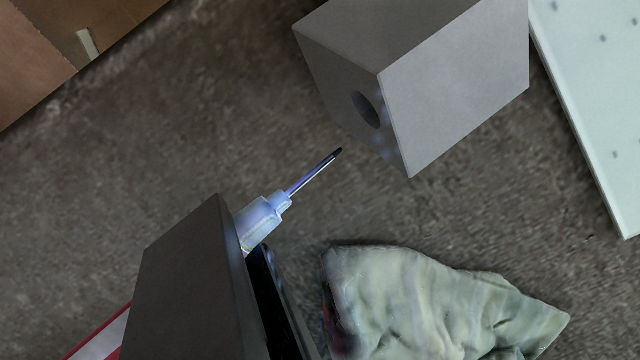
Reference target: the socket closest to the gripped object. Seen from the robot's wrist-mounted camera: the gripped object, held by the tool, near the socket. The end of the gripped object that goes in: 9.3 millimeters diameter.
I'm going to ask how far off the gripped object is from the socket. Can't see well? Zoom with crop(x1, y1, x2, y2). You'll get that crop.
crop(250, 70, 460, 280)
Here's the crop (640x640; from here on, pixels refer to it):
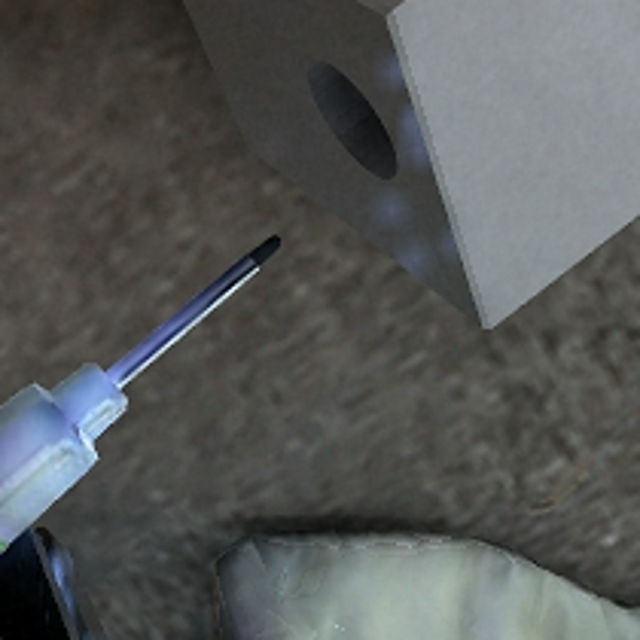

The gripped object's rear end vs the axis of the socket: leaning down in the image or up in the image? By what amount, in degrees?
Down, 4 deg

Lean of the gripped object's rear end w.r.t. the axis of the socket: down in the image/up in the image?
Down

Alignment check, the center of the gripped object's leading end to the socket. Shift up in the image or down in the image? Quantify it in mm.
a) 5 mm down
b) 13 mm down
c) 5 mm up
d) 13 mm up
c

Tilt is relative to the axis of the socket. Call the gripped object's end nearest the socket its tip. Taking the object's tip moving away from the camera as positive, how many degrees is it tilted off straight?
-3°

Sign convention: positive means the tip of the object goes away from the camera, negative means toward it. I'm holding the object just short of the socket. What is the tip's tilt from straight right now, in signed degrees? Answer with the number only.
-3

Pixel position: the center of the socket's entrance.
[351, 120]

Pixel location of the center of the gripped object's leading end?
[280, 238]

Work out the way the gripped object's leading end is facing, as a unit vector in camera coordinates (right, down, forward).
[0.76, -0.65, 0.09]

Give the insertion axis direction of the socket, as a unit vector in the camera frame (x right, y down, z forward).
[0.79, -0.59, 0.15]

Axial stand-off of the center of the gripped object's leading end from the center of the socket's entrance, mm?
11 mm

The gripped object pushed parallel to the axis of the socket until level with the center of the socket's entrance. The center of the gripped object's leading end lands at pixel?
[381, 163]
